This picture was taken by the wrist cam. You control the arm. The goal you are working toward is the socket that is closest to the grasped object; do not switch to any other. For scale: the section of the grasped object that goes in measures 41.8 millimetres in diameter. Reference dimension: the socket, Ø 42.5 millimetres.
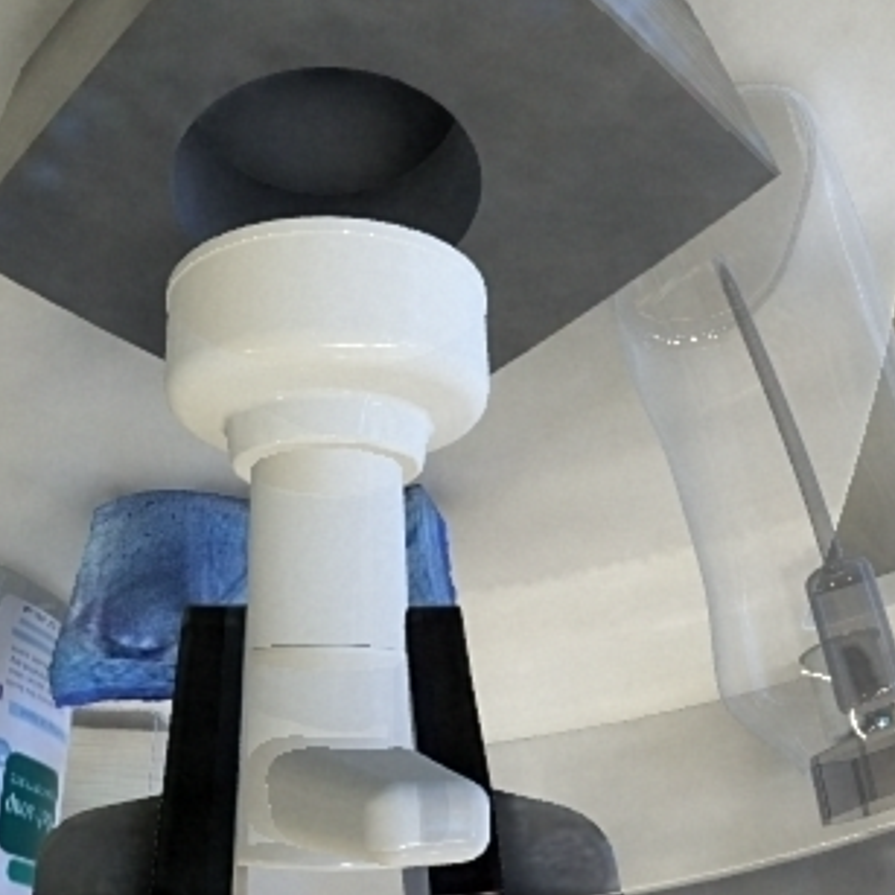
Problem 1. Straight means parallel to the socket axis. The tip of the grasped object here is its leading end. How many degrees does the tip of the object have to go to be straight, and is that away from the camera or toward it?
12.4°, away from the camera
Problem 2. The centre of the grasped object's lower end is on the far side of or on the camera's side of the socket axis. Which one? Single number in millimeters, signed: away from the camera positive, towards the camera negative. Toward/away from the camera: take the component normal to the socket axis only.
8
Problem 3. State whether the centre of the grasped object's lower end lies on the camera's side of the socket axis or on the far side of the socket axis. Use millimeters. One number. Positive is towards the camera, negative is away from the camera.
-8
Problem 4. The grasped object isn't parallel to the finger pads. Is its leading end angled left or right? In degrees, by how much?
Right, 1.1°
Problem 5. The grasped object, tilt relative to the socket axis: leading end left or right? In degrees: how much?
Right, 0.5°
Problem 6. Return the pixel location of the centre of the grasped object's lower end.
(326, 303)
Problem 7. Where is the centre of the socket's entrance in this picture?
(325, 195)
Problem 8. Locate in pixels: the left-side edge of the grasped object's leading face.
(168, 300)
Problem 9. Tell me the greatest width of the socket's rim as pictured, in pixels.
311 px
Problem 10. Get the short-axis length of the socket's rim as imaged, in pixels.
230 px
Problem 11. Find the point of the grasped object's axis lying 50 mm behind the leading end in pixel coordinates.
(323, 689)
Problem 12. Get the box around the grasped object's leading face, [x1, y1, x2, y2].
[167, 215, 485, 368]
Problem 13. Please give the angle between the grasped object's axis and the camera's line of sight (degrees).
61.5°
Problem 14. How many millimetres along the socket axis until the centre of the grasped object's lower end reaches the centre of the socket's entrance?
13 mm
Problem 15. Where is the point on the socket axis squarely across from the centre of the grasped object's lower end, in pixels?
(326, 264)
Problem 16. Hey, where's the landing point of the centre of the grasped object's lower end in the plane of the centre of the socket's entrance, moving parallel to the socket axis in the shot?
(326, 234)
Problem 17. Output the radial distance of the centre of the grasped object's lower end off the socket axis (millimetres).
8 mm
